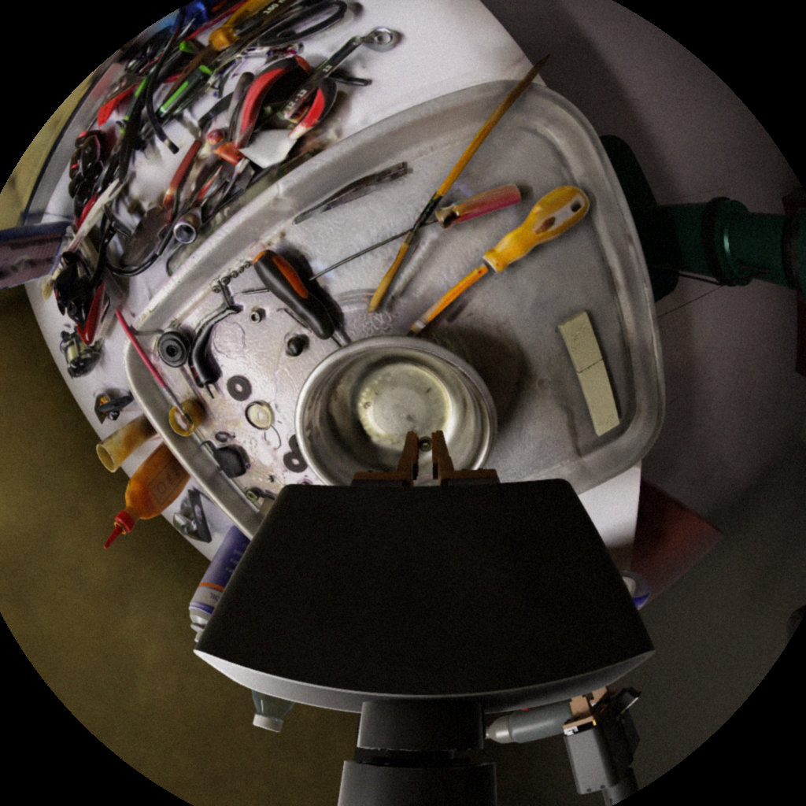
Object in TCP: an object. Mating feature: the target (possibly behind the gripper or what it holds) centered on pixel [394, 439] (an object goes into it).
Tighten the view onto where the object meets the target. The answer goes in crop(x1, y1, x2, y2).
crop(160, 250, 610, 700)
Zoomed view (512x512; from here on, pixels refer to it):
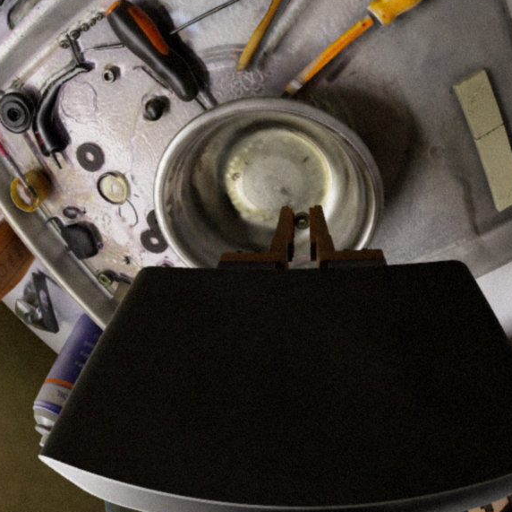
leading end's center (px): (302, 219)
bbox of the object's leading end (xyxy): [293, 211, 310, 226]
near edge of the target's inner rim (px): (267, 108)
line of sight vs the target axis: 33°
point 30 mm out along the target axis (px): (262, 247)
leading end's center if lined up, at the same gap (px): (266, 218)
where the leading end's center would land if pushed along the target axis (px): (301, 216)
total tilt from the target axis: 2°
